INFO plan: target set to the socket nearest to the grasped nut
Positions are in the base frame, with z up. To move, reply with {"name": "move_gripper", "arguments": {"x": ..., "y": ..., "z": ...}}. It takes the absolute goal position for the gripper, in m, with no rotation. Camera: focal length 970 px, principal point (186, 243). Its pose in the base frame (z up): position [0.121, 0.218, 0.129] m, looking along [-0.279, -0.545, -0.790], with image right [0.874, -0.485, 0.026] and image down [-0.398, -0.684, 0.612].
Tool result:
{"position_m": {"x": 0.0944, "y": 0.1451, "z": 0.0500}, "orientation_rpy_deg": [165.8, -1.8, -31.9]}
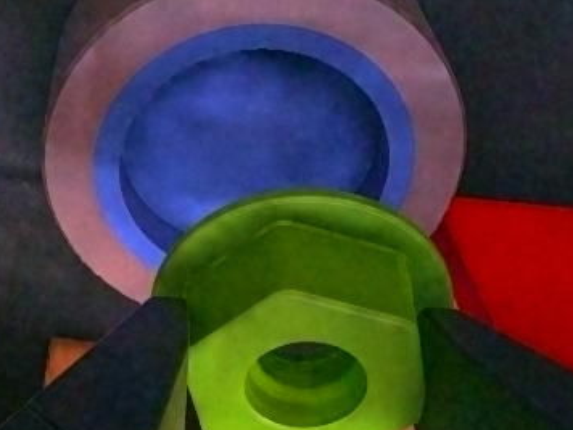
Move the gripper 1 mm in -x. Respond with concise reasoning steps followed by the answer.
Now at {"x": 0.0944, "y": 0.1451, "z": 0.0500}
Move by {"x": -0.0010, "y": 0.0000, "z": 0.0000}
x: 0.0944 - 0.0010 = 0.0934
y: 0.1451 + 0.0000 = 0.1451
z: 0.0500 + 0.0000 = 0.0500
Answer: {"name": "move_gripper", "arguments": {"x": 0.0934, "y": 0.1451, "z": 0.0500}}
